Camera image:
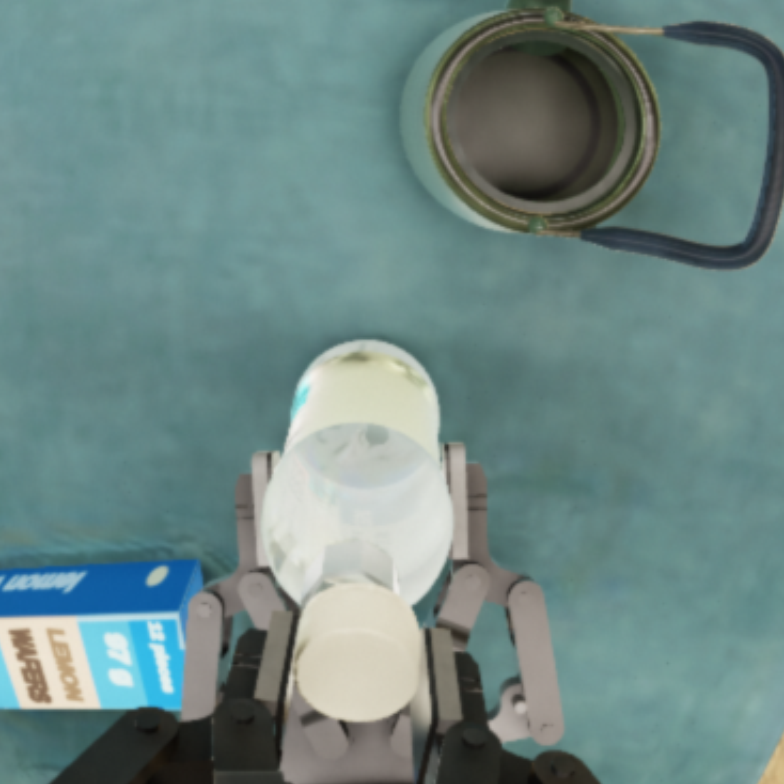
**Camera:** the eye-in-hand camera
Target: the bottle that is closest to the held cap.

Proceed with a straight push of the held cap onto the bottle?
No. Swing the held cap's tail end 5.4 deg towards the camera, pivoting on its leading end. Shift the held cap 2.5 mm left and 3.5 mm towards the camera. Then push it straight on.
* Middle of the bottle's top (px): (350, 611)
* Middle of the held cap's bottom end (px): (358, 629)
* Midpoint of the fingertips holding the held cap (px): (356, 665)
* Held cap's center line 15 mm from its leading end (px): (356, 668)
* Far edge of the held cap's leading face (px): (355, 673)
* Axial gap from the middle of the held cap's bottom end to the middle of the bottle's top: 2.6 mm
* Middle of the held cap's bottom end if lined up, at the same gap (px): (349, 617)
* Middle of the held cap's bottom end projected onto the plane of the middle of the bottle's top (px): (359, 623)
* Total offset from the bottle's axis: 4.3 mm
